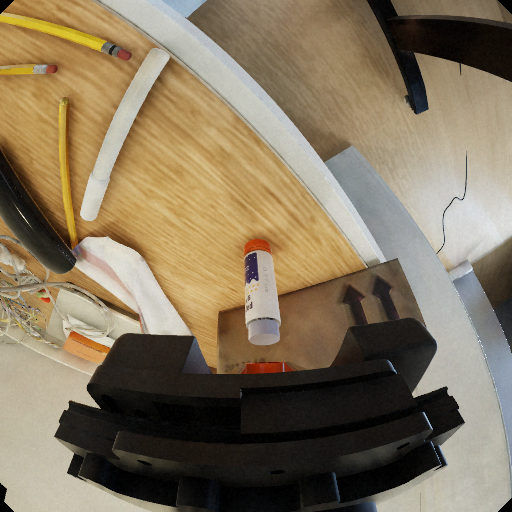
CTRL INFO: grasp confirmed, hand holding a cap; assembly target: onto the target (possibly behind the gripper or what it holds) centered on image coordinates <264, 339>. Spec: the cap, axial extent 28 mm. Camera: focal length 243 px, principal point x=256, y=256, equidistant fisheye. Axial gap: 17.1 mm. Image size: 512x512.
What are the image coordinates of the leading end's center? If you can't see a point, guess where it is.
x=265, y=362

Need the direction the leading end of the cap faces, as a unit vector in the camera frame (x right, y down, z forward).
[-0.02, -0.92, 0.39]

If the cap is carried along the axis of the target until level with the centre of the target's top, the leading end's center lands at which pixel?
x=264, y=339

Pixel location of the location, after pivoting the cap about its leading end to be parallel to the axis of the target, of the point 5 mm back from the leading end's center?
x=265, y=369

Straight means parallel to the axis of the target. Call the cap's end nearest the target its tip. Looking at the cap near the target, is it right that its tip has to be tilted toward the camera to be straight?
No

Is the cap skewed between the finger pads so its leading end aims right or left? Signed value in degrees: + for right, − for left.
+1

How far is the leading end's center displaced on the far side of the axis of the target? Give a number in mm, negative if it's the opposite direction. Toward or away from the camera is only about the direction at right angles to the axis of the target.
0.0
